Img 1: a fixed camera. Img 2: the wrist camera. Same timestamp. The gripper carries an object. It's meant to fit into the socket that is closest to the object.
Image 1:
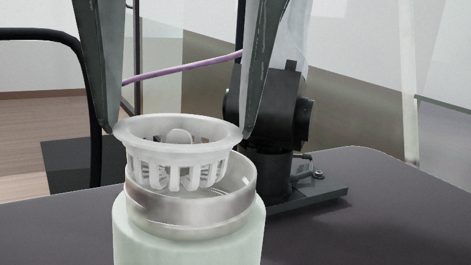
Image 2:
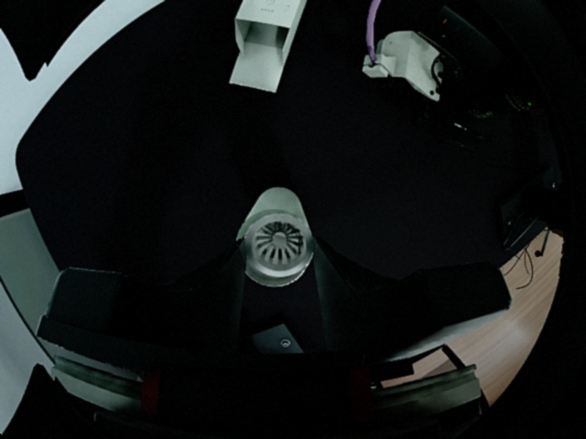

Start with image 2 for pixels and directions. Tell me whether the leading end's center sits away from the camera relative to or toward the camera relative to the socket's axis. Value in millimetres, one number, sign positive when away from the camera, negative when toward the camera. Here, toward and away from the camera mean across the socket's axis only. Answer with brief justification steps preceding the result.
Image 2: leading end at (279, 236), socket at (273, 256)
Image 1: leading end at (177, 175), socket at (192, 166)
Let g be the gap along the axis, d the offset away from image 2's camera, and s the offset to the right in image 2
s ≈ 3.1 mm
In image 2 it looks -13.3 mm out along the axis: 0.38 g + 0.92 d - 0.02 s = -13.3
In image 1 it looks -3.4 mm out along the axis: 0.9 g + 0.43 d + 0.05 s = -3.4
Solving: g = 3.6 mm, d = -15.9 mm
So: -15.9

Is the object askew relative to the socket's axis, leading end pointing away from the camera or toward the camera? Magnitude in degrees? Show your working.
Leading end at (279, 236)
10 mm back along its center line: (279, 242)
If it were straight, that would be at (279, 241)
The difference has a component of 1.1 px away from the camera
At about 1.48 px/mm, that's 1.1 / 1.48 = 0.7 mm
Its rear end leans asin(0.7 / 10) = 4° that way, so its leading end points toward the camera
So: 4° toward
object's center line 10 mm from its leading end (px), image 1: (178, 148)
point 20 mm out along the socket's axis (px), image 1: (194, 117)
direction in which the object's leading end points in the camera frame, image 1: [-0.08, 0.96, 0.27]
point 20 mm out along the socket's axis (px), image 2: (272, 268)
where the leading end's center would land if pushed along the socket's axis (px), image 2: (279, 235)
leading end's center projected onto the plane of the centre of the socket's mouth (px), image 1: (177, 184)

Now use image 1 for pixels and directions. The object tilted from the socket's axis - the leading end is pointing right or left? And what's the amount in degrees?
1° left
